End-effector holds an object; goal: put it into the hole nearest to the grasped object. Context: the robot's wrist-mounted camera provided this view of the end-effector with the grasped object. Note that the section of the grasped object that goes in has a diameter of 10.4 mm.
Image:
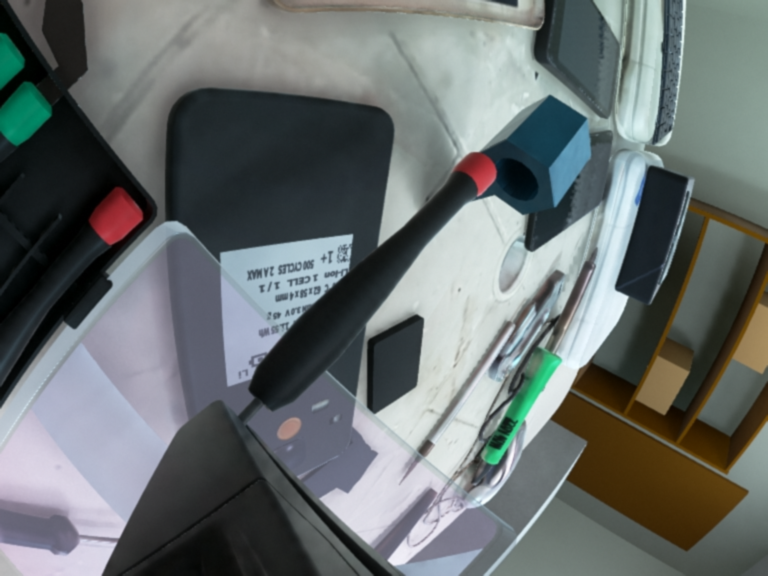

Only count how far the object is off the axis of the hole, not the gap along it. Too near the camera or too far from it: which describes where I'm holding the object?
Too near the camera.
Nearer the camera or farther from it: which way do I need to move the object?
Farther from it.
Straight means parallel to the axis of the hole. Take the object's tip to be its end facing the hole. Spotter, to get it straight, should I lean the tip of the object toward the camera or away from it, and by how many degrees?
Toward the camera, 12°
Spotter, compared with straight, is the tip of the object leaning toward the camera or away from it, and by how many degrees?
Away from the camera, 12°
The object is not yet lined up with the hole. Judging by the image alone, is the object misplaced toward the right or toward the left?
Toward the left
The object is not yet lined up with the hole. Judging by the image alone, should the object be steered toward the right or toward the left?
Toward the right
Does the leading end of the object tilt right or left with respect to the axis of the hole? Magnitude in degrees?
left, 1°
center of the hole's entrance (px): (515, 180)
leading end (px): (480, 167)
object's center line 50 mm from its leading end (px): (370, 283)
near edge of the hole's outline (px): (528, 167)
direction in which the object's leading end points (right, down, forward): [0.59, -0.65, 0.47]
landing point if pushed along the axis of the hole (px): (497, 149)
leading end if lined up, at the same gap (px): (499, 198)
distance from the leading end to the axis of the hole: 1.10 cm
